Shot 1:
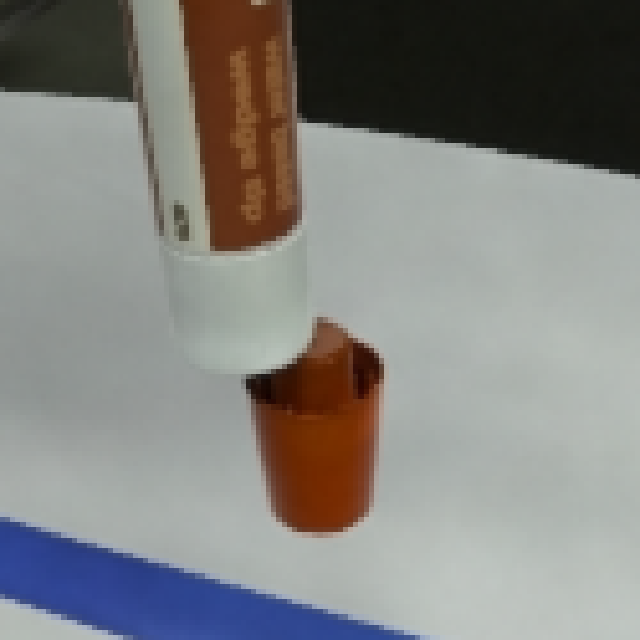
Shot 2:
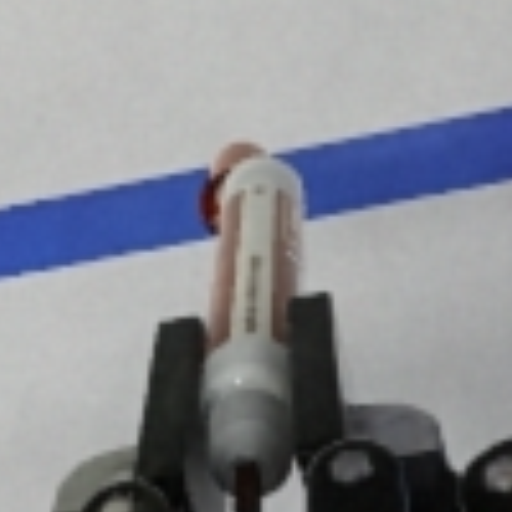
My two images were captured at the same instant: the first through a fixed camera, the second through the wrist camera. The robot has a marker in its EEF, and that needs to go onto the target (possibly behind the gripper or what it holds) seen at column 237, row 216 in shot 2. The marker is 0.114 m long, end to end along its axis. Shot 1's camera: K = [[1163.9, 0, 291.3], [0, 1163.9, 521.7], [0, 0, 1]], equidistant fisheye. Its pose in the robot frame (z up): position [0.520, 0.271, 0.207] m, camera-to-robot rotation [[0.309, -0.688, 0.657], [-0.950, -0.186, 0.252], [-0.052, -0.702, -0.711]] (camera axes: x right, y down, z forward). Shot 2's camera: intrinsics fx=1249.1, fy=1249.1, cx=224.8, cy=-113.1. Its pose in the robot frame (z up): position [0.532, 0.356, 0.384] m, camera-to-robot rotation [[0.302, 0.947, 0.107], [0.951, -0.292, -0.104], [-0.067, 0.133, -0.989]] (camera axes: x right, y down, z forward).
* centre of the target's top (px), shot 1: (311, 338)
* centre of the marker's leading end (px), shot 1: (244, 334)
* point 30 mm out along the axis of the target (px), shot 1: (300, 123)
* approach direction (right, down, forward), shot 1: [0.05, 0.70, 0.71]
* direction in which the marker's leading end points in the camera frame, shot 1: [0.07, 0.71, 0.70]
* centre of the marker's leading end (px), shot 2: (263, 193)
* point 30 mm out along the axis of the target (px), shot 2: (229, 275)
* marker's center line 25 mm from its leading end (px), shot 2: (261, 240)
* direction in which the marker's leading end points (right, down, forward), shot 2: [0.05, -0.13, 0.99]
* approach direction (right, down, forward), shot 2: [0.07, -0.13, 0.99]
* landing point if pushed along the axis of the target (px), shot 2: (263, 189)
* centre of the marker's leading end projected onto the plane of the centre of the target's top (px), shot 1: (245, 349)
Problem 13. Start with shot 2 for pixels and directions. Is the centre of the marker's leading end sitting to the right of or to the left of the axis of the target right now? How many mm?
right, 5 mm
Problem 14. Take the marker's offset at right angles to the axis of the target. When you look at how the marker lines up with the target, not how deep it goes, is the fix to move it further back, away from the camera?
Yes
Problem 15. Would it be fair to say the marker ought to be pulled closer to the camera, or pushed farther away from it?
pushed
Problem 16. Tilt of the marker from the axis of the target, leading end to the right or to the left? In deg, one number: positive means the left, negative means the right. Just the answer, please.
1
